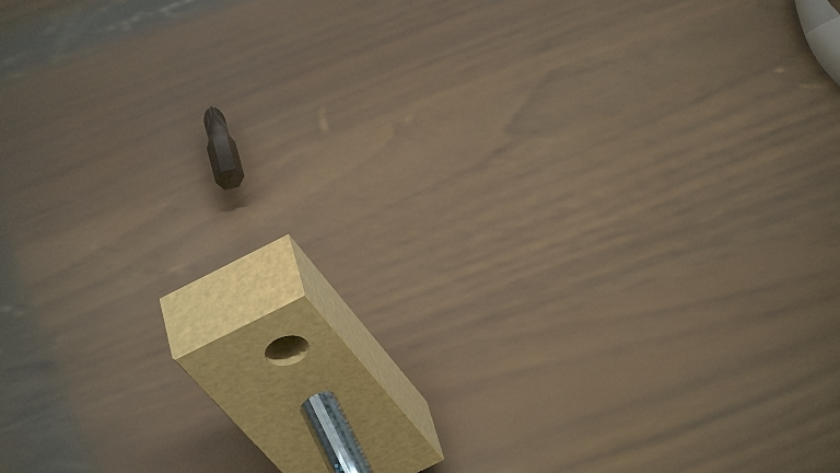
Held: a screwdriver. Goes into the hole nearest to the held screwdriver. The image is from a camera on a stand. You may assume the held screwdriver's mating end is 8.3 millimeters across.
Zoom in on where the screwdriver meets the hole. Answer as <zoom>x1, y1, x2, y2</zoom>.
<zoom>170, 223, 420, 473</zoom>
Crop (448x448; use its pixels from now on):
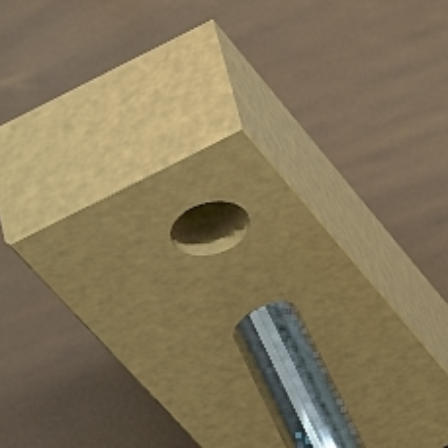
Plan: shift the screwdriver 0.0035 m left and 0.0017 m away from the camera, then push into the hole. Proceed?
Not yet. Swing the screwdriver's back end 10° left and 10° toward the camera, pivoting on its leading end. Then make that move, and slide it straight in.
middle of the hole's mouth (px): (210, 228)
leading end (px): (265, 321)
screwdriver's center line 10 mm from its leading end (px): (298, 390)
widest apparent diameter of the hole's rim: 81 px
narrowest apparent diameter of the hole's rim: 52 px
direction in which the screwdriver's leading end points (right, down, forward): [-0.41, -0.76, 0.50]
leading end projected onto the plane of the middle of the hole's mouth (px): (235, 212)
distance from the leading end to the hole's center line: 0.0039 m
